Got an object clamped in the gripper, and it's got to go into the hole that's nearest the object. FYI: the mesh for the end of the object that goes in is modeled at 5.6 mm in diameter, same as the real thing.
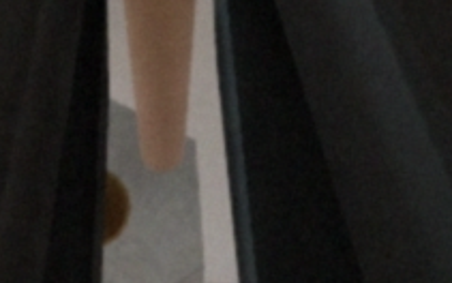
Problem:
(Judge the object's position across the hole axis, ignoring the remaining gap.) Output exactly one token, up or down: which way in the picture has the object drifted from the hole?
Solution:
up

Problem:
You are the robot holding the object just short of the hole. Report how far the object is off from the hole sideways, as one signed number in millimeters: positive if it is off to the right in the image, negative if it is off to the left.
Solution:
+8 mm

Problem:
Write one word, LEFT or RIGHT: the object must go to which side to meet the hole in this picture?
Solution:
LEFT

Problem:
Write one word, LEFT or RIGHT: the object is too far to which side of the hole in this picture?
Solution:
RIGHT
